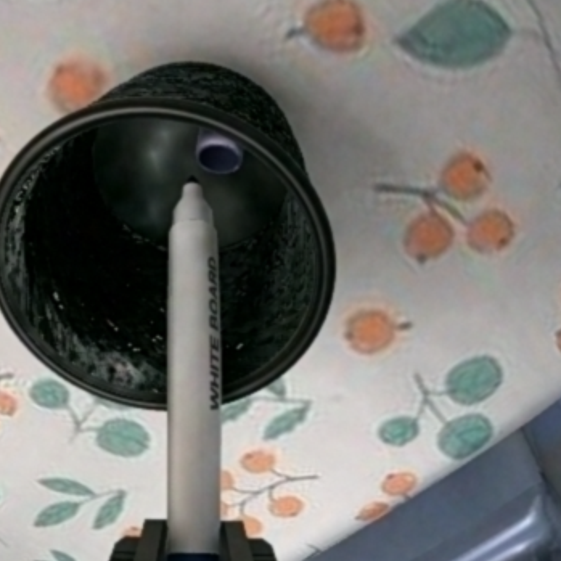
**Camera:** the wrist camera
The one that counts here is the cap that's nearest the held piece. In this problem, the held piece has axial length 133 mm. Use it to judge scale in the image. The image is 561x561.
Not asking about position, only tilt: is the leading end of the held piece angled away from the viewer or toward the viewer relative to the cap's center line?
away

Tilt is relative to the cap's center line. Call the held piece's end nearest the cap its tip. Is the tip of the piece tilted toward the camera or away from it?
away

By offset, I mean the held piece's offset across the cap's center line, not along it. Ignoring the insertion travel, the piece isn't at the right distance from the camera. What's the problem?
It's too far from the camera.

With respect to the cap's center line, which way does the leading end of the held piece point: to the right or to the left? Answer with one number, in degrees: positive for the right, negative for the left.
-7

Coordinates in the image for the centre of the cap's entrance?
(218, 159)

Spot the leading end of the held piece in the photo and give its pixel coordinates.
(192, 176)

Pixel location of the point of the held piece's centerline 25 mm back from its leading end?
(192, 231)

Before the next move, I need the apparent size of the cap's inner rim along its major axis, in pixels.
40

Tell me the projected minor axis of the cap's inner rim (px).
25

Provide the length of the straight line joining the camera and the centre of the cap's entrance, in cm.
20.3 cm

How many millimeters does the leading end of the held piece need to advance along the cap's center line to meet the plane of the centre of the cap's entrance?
3 mm

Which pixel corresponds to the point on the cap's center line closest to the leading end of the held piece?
(217, 165)

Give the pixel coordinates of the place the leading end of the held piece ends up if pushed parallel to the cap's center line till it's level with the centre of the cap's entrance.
(193, 170)
